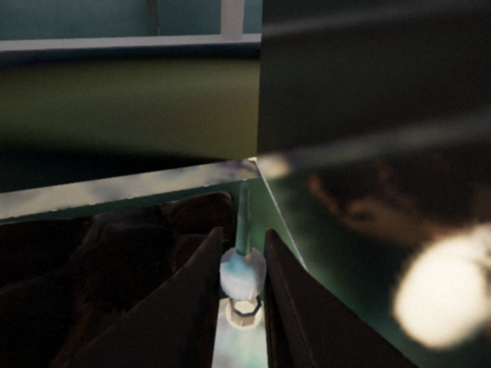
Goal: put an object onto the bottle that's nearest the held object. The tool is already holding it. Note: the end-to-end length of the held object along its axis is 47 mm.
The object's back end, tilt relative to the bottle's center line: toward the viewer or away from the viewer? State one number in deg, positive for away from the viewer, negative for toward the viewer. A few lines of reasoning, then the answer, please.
Leading end at (242, 279)
30 mm back along its center line: (243, 225)
If it were straight, that would be at (250, 225)
The difference has a component of 1.4 px toward the viewer
At about 2.62 px/mm, that's 1.4 / 2.62 = 0.5 mm
Its back end leans asin(0.5 / 30) = 1° that way, so its leading end points away from the viewer
Answer: -1
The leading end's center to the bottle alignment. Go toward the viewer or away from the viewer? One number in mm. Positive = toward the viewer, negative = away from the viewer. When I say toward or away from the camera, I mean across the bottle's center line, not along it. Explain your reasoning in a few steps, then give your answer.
Leading end at (242, 279), bottle at (245, 301)
Gap along the axis ≈ 12.3 mm
Pushed straight on, it lands at (240, 297)
Its miss has a component of 3.7 px away from the viewer
Scale that way ≈ 2.46 px/mm
Offset = 3.7 / 2.46 = 1.5 mm
Answer: +1.5
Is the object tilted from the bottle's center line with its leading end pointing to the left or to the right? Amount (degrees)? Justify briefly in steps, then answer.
Leading end at (242, 279)
30 mm back along its center line: (243, 225)
If it were straight, that would be at (250, 225)
The difference has a component of 6.1 px to the left
At about 3.42 px/mm, that's 6.1 / 3.42 = 1.8 mm
Its back end leans asin(1.8 / 30) = 3° that way, so its leading end points to the right
Answer: right, 3°
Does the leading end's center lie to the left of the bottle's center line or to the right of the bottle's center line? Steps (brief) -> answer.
Leading end at (242, 279), bottle at (245, 301)
Gap along the axis ≈ 12.3 mm
Pushed straight on, it lands at (240, 297)
Its miss has a component of 5.5 px to the left
Scale that way ≈ 2.64 px/mm
Offset = 5.5 / 2.64 = 2.1 mm
Answer: left
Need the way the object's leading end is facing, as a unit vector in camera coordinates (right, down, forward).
[-0.02, 0.73, 0.68]
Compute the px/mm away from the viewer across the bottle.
2.5
